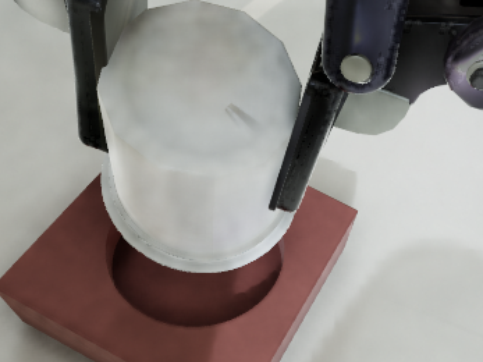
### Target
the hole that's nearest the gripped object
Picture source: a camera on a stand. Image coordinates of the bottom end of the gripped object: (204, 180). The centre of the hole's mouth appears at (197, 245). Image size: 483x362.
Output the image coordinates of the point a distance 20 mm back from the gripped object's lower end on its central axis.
(204, 146)
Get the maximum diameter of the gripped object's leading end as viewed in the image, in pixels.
197
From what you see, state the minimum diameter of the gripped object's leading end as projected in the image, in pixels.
178
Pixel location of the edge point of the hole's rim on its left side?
(105, 252)
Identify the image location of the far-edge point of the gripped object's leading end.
(196, 94)
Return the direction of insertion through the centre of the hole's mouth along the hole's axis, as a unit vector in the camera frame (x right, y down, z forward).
[-0.15, 0.46, 0.87]
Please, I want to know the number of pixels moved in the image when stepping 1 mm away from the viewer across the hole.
2.9
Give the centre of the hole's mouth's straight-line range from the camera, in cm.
16.5 cm
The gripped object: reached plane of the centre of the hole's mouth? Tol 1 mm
No
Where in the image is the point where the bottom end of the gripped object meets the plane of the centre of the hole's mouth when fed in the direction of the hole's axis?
(207, 227)
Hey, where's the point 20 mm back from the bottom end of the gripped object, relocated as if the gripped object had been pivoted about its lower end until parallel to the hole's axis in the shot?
(200, 129)
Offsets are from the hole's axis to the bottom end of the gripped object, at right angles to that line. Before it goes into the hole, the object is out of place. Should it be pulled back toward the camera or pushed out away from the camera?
Pulled back
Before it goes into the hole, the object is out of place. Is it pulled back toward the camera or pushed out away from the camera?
Pushed out
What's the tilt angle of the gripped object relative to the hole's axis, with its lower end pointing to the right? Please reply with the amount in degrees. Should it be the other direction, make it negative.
-1.2
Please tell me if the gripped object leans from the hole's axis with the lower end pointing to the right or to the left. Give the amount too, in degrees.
1.2° left
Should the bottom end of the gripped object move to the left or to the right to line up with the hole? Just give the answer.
Left
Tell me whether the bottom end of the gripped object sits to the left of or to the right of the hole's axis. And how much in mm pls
3.4 mm right
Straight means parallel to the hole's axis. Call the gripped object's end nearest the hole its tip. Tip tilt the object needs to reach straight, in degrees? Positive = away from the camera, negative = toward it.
-13.9°
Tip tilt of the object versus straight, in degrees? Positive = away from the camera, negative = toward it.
+13.9°
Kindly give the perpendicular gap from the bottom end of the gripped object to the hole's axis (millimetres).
7.0
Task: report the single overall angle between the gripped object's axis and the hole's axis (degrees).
13.9
